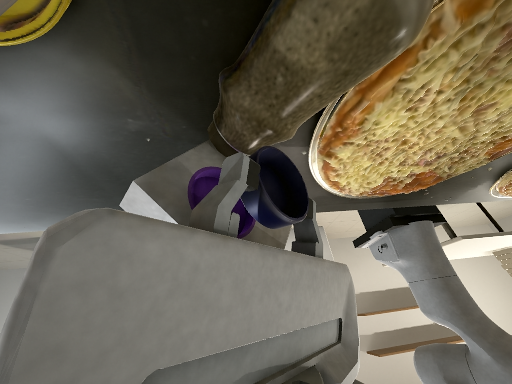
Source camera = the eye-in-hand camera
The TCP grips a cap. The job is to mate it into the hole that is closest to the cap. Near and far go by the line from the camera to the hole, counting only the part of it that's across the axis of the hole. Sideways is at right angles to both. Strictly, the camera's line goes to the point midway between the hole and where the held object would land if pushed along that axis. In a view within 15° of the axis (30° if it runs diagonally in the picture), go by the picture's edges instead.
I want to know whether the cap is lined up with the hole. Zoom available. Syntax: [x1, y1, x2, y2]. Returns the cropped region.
[150, 100, 310, 260]
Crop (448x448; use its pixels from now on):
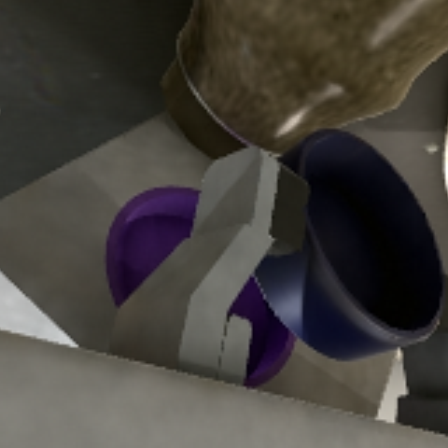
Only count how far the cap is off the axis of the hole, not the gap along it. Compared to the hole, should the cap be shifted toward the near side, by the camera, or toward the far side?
Toward the near side, 5 mm.
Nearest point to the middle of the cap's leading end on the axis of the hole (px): [284, 226]
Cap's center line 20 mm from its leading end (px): [379, 228]
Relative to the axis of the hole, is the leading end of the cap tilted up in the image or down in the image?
Up
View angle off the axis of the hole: 45 degrees
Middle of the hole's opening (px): [213, 281]
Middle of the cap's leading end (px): [321, 259]
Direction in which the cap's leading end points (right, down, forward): [-0.69, 0.38, 0.61]
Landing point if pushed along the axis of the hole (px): [247, 309]
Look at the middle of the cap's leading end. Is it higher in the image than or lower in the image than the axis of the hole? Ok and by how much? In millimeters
Lower, 13 mm
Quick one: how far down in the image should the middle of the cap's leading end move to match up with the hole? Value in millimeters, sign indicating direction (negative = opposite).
-13
